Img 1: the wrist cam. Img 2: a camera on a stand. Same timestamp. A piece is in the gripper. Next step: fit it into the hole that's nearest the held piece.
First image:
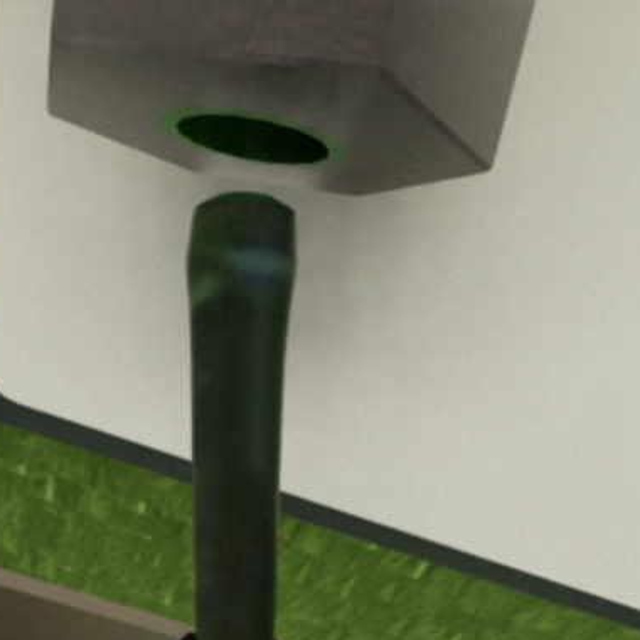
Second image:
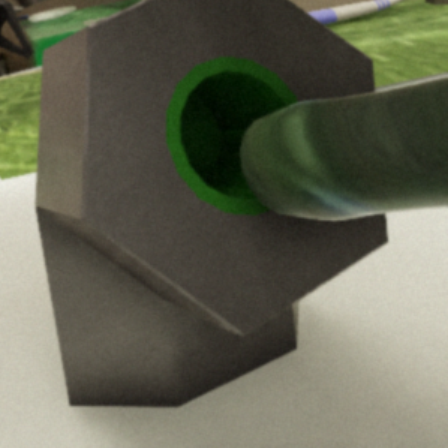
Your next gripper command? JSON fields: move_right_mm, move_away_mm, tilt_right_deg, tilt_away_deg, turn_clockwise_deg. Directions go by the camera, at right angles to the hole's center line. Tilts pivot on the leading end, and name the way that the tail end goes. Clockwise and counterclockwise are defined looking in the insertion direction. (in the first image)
{"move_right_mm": -0.1, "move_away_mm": -5.4, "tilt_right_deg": -9, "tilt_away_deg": 4, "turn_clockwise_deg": 0}
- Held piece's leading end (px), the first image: [243, 198]
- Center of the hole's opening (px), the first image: [252, 142]
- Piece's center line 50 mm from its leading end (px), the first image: [235, 516]
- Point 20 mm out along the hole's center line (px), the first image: [227, 285]
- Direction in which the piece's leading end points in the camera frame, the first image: [0.02, -0.99, -0.13]
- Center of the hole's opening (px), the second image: [238, 133]
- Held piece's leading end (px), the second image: [272, 165]
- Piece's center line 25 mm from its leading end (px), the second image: [407, 147]
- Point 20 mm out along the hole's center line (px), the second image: [314, 129]
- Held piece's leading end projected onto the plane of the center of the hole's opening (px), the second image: [249, 165]
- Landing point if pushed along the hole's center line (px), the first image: [251, 151]
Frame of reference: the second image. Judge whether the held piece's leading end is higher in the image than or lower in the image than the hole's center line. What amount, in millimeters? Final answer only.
Lower, 5.3 mm
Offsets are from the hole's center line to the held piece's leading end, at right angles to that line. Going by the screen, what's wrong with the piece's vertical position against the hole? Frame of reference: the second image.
It's low
